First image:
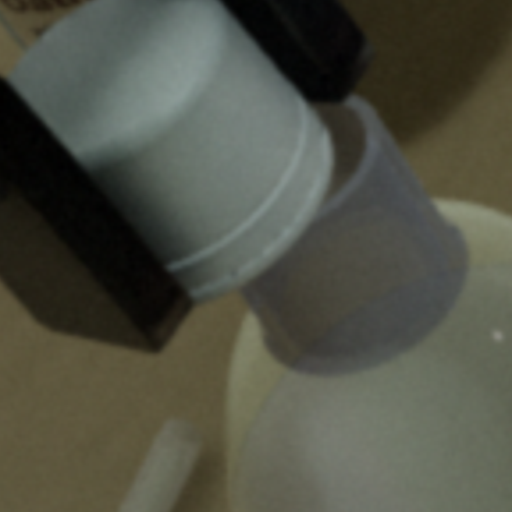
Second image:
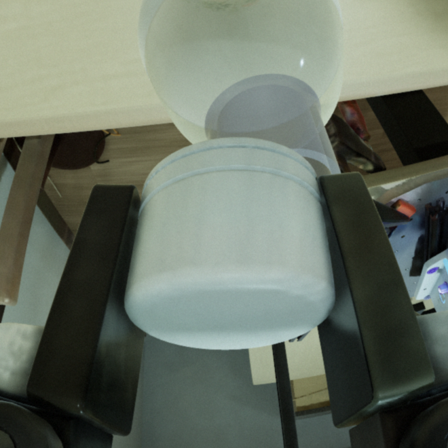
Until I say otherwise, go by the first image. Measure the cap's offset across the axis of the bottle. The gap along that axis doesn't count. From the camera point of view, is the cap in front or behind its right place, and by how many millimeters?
In front, 2.8 mm
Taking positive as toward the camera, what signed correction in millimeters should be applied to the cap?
-2.8 mm
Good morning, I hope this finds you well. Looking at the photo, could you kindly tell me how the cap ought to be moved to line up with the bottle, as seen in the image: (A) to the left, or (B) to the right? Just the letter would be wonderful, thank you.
B
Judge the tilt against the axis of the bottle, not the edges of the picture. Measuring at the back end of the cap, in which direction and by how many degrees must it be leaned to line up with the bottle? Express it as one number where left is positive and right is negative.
-4°
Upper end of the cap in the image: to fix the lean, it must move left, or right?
right
